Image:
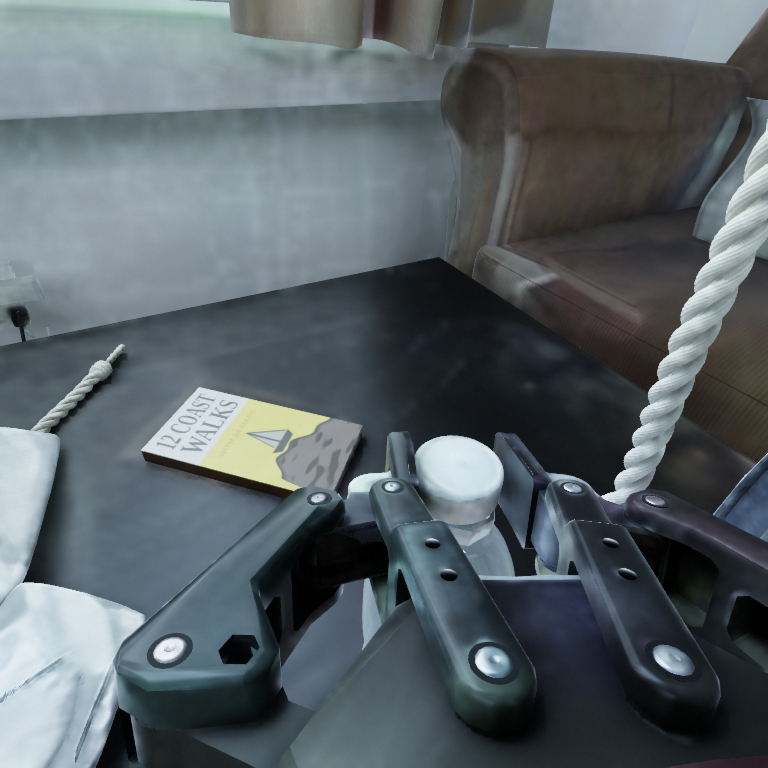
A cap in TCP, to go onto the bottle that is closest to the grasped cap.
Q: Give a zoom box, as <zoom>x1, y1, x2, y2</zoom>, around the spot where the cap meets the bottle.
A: <zoom>370, 430, 510, 570</zoom>
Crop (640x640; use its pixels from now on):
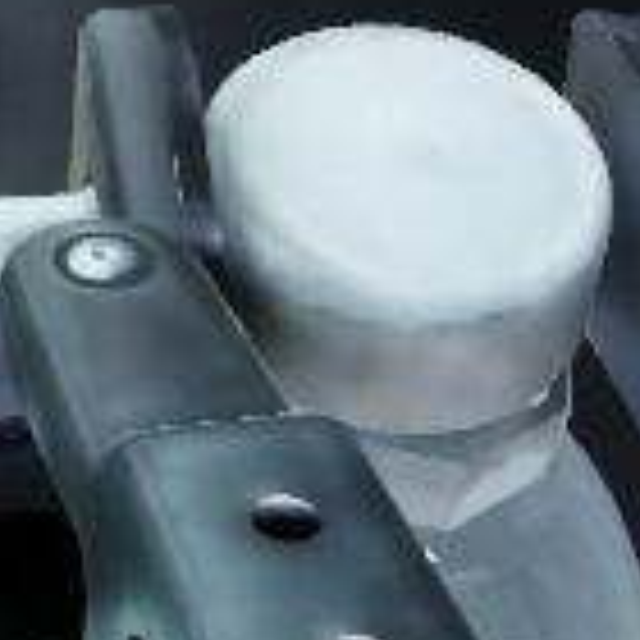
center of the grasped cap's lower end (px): (384, 270)
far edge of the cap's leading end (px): (418, 134)
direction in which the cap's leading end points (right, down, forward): [-0.03, 0.81, 0.59]
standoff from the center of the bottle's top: 4.2 mm
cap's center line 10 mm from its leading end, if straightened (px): (405, 179)
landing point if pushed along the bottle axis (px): (375, 306)
